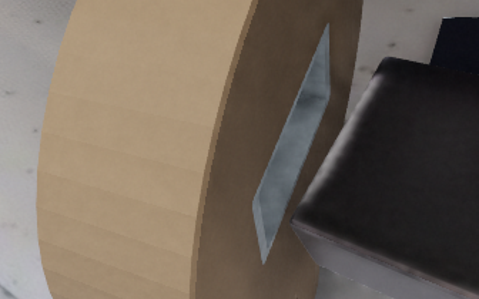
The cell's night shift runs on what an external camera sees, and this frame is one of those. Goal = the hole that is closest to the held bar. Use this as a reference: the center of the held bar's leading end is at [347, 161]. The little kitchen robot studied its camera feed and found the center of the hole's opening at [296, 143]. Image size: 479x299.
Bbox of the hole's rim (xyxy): [258, 36, 326, 250]
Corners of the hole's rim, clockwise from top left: [324, 36], [326, 102], [267, 250], [258, 194]
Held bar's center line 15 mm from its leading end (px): [422, 186]
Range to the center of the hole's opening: 16.3 cm
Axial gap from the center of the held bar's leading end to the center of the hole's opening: 11 mm
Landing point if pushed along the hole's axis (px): [293, 149]
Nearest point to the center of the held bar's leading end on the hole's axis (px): [349, 155]

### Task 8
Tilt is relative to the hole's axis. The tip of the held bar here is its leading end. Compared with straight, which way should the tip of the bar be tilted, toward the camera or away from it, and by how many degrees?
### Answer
Toward the camera, 13°

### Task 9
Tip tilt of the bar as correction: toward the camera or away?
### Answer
As correction, the tip should be tilted 13° toward the camera.

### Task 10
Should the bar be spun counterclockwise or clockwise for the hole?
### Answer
Clockwise

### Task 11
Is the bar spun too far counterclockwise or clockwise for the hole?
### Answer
Counterclockwise

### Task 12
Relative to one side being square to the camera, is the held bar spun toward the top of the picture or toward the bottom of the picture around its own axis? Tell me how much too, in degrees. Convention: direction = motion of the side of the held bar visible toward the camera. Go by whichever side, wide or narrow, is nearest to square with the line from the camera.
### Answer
Up, 22°

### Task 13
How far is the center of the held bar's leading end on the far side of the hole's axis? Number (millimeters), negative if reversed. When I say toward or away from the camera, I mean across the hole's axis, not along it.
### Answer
-1

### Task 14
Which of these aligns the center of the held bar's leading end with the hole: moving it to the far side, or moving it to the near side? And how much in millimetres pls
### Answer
Far side, 1 mm

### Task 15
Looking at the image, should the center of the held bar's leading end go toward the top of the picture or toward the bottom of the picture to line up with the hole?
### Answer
Up

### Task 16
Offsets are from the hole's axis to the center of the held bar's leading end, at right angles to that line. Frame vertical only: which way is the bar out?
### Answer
Toward the bottom

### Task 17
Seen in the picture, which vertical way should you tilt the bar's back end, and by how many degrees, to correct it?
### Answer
Up, 6°
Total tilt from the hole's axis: 14°
